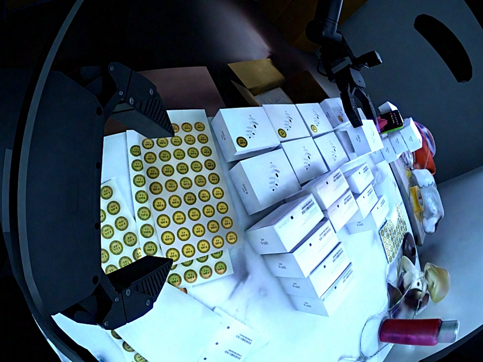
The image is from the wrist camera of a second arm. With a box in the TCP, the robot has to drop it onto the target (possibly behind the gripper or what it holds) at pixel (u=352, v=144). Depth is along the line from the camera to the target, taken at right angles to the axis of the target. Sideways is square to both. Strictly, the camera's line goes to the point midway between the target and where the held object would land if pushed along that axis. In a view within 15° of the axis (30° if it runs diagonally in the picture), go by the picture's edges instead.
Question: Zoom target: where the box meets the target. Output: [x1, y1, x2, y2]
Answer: [310, 100, 410, 200]
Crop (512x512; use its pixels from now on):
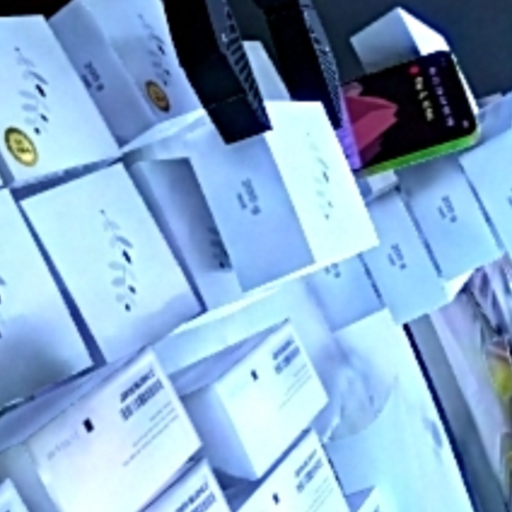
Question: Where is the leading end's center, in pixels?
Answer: (252, 207)
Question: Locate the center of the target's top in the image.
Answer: (216, 226)
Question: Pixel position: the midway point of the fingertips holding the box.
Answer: (301, 177)
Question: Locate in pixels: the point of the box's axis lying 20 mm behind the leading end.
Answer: (281, 194)
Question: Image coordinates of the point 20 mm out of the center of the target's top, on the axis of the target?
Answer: (243, 211)
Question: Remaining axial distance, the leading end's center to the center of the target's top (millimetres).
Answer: 23 mm
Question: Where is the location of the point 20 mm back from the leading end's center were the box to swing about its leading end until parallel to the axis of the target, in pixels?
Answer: (280, 191)
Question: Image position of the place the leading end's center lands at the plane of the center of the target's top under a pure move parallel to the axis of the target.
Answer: (221, 225)
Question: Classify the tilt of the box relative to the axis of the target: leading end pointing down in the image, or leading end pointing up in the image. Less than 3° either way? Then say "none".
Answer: up
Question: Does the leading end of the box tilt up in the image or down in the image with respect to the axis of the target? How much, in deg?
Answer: 4° up
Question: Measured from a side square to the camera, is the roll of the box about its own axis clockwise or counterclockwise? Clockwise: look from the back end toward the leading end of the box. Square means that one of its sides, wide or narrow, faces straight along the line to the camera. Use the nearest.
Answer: clockwise
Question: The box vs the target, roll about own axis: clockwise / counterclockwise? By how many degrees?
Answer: 0°
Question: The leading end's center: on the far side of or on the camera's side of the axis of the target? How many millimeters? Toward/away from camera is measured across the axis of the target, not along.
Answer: Unclear from this view: probably between 1 mm to the far side and 15 mm to the far side. A closer look or another angle would help.
